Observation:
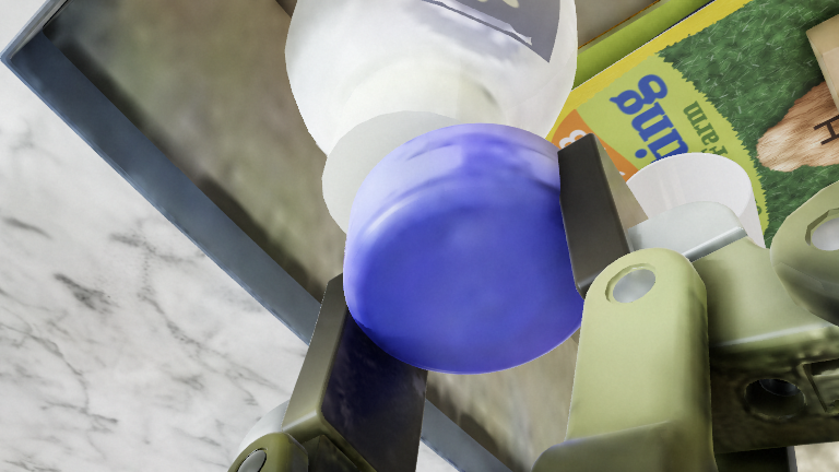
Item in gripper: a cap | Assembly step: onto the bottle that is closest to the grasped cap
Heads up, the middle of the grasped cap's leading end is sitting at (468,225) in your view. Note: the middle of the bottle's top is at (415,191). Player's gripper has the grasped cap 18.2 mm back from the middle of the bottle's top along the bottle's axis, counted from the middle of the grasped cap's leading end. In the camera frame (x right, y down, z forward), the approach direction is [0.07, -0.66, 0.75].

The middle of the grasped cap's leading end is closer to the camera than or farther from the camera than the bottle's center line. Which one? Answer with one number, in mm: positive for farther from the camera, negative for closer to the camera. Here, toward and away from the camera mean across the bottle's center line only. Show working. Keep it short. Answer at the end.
Leading end at (468,225), bottle at (415,191)
Gap along the axis ≈ 18.2 mm
Pushed straight on, it lands at (470,161)
Its miss has a component of 34.3 px closer to the camera
Scale that way ≈ 4.28 px/mm
Offset = 34.3 / 4.28 = 8.0 mm
Answer: -8.0

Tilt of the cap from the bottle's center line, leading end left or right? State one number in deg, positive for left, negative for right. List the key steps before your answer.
Leading end at (468,225)
10 mm back along its center line: (473,264)
If it were straight, that would be at (467,266)
The difference has a component of 5.6 px right
At about 6.41 px/mm, that's 5.6 / 6.41 = 0.9 mm
Its rear end leans asin(0.9 / 10) = 5° that way, so its leading end points left
Answer: 5

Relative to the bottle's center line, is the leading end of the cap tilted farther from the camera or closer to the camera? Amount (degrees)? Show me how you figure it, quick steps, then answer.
If it were straight, the cap would be seen about 40° from end-on
It's seen about 38° from end-on
Its rear end leans 40 - 38 = 2° closer to the camera, so its leading end points farther from the camera
Answer: 2° farther

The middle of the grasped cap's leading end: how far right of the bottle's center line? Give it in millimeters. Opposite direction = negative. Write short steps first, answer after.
Leading end at (468,225), bottle at (415,191)
Gap along the axis ≈ 18.2 mm
Pushed straight on, it lands at (470,161)
Its miss has a component of 52.3 px right
Scale that way ≈ 5.32 px/mm
Offset = 52.3 / 5.32 = 9.8 mm
Answer: 9.8
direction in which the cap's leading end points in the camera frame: [-0.02, -0.63, 0.78]
